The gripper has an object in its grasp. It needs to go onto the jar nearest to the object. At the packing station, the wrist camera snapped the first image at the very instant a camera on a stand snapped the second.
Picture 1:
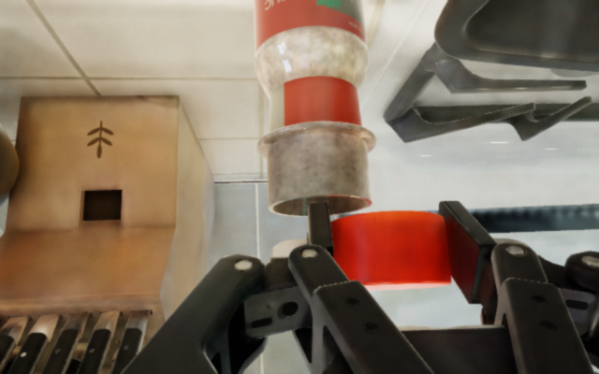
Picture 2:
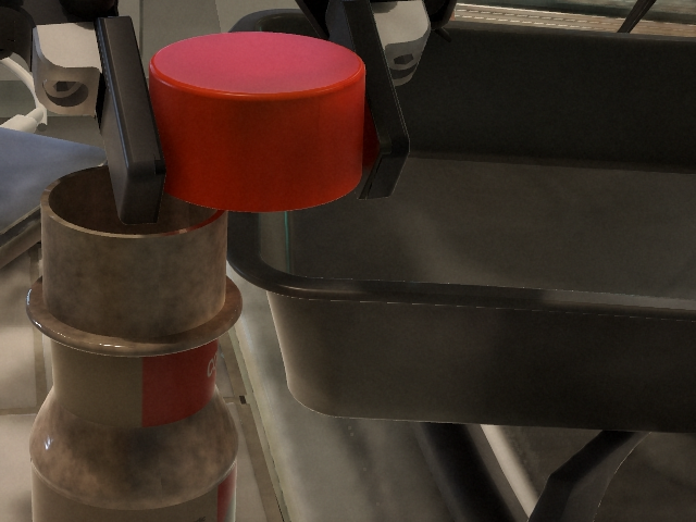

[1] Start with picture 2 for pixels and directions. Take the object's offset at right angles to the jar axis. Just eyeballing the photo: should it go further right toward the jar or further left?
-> It should go further left.
